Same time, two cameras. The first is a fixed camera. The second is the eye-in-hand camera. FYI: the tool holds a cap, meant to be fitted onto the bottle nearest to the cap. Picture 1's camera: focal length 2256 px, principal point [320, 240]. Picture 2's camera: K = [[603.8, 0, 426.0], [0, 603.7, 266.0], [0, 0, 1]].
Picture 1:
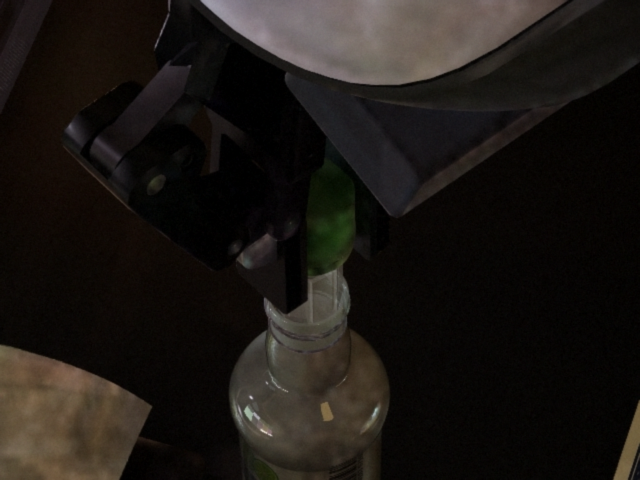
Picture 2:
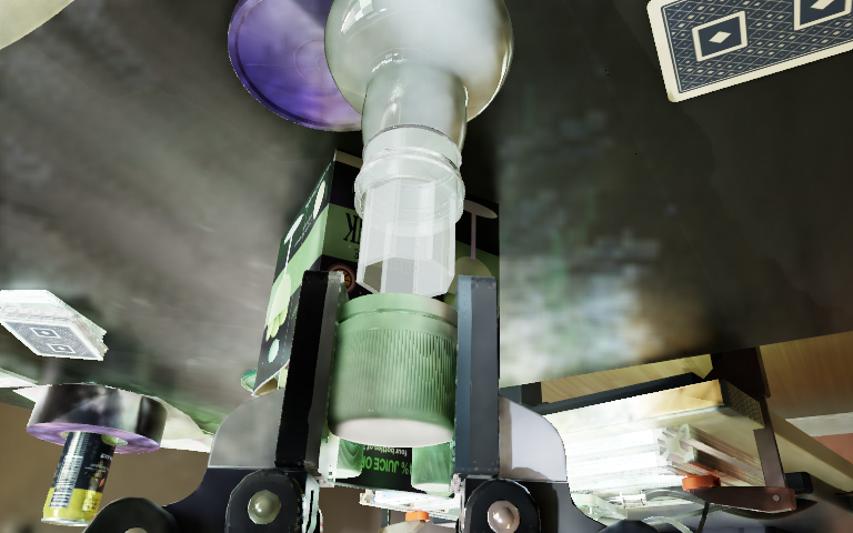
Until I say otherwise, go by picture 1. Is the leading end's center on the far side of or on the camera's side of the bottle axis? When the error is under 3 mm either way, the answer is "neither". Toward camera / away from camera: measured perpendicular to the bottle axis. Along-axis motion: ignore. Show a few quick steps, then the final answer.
Picture 1: leading end at [308, 240], bottle at [306, 254]
Picture 2: leading end at [399, 319], bottle at [404, 278]
Let g be the gap along the axis, d the offset away from picture 1's camera, and s the offset to the right in picture 1
s ≈ 0.8 mm
In picture 1 it looks 3.7 mm out along the axis: 0.61 g + 0.79 d = 3.7
In picture 2 it looks 8.2 mm out along the axis: 0.88 g - 0.38 d + 0.29 s = 8.2
Solving: g = 8.3 mm, d = -1.7 mm
=> neither

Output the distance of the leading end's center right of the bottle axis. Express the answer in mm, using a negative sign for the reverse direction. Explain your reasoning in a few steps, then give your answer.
Leading end at [308, 240], bottle at [306, 254]
Gap along the axis ≈ 8.3 mm
Pushed straight on, it lands at [308, 259]
Its miss has a component of 2.8 px right
Scale that way ≈ 3.59 px/mm
Offset = 2.8 / 3.59 = 0.8 mm
=> 0.8
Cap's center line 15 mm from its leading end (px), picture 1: [308, 206]
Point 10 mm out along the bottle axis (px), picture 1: [305, 232]
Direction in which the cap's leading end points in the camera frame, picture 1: [0.00, 0.61, 0.79]
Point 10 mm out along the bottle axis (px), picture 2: [401, 323]
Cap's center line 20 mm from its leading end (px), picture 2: [393, 418]
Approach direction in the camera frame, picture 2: [0.04, -0.87, 0.49]
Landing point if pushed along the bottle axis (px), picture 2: [402, 283]
